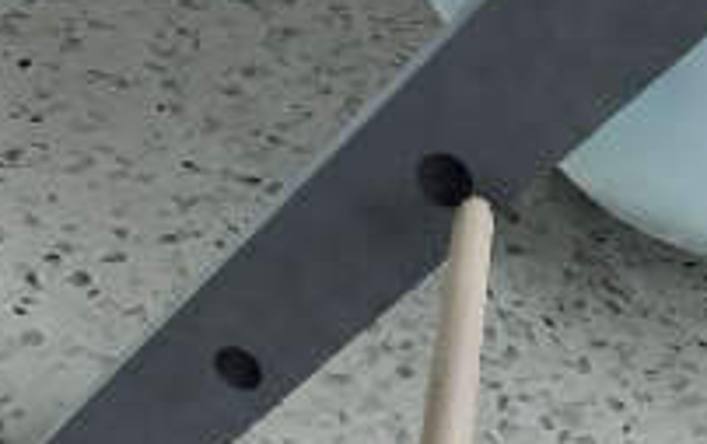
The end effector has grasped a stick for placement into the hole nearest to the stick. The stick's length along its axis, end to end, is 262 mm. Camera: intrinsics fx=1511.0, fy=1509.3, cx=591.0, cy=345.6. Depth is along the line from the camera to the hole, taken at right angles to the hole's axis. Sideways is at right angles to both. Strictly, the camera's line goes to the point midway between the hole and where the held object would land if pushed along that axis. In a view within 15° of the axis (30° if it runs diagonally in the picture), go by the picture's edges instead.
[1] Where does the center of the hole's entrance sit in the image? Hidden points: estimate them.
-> [444, 180]
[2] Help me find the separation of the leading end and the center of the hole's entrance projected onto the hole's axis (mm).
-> 4.7 mm
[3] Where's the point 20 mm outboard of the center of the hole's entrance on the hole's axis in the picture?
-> [364, 291]
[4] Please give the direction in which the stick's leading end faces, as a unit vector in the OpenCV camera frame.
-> [0.05, -0.84, 0.55]
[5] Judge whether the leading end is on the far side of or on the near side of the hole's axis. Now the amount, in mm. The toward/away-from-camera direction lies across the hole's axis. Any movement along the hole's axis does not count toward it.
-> near side, 3.6 mm
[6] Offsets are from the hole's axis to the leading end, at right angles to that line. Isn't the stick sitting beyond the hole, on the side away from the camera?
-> No
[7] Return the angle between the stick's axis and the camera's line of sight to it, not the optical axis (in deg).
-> 51.9°
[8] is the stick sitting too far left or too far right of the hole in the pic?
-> too far right
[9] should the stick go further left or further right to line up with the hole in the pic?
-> further left
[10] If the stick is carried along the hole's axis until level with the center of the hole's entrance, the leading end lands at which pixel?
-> [491, 178]
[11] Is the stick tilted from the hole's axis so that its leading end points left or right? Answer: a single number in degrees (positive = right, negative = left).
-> -21.2
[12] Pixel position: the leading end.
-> [475, 202]
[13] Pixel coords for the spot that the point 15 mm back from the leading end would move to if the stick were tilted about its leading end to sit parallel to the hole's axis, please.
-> [417, 287]
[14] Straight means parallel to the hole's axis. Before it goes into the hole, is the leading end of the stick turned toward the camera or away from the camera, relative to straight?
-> toward
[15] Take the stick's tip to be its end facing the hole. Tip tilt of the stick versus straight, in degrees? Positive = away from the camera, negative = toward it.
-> -10.8°
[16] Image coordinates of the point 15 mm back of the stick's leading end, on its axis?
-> [459, 332]
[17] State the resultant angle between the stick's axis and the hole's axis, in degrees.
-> 23.7°
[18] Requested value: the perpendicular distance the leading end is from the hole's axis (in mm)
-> 5.1 mm
